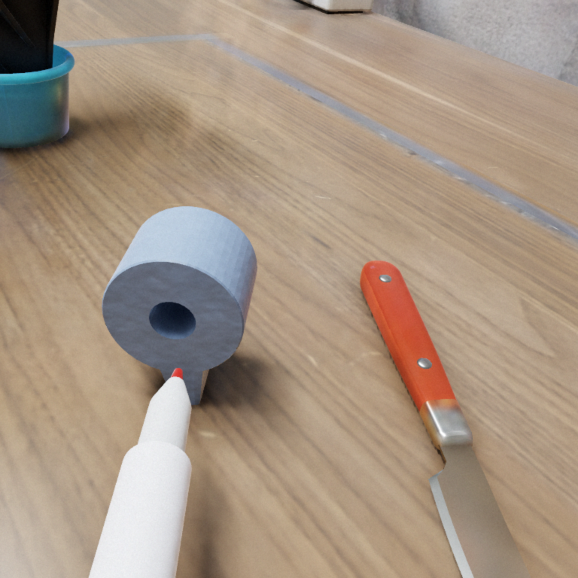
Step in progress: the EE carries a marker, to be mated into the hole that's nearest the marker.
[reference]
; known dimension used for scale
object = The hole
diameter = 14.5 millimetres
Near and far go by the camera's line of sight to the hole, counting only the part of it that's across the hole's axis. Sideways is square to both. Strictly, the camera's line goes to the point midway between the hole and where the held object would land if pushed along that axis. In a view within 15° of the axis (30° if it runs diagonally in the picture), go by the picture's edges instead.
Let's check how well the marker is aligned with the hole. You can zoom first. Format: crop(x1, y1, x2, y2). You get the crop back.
crop(50, 270, 310, 530)
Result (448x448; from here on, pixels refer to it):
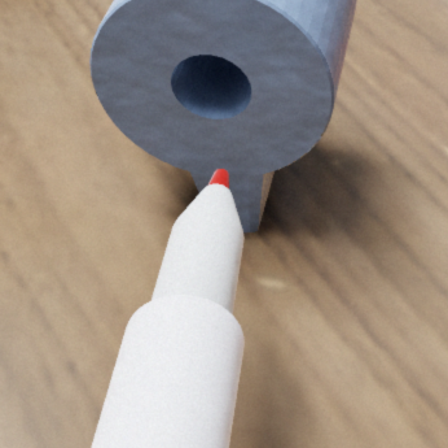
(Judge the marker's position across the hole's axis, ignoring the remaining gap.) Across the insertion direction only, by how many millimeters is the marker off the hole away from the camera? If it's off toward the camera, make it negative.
+1 mm
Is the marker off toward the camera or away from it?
away
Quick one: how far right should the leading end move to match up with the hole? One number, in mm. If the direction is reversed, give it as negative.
-7
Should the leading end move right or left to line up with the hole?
Left
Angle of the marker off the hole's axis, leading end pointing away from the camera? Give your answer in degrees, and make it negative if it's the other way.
9
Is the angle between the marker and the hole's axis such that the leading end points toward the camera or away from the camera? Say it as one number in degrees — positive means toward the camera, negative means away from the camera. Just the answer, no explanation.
-9
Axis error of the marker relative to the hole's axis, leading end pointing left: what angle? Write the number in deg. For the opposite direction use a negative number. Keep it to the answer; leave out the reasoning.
3
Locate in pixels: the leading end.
(222, 171)
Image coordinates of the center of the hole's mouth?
(211, 87)
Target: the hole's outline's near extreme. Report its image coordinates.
(221, 57)
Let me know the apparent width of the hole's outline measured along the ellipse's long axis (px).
83 px
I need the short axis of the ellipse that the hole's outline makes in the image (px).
62 px
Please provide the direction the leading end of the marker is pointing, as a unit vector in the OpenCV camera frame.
[-0.03, -0.47, 0.88]
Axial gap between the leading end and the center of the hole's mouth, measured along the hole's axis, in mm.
17 mm
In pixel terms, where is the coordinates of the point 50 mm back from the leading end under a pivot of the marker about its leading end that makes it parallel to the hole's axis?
(133, 437)
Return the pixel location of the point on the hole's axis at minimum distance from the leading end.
(186, 152)
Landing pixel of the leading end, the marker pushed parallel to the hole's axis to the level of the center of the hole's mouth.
(244, 105)
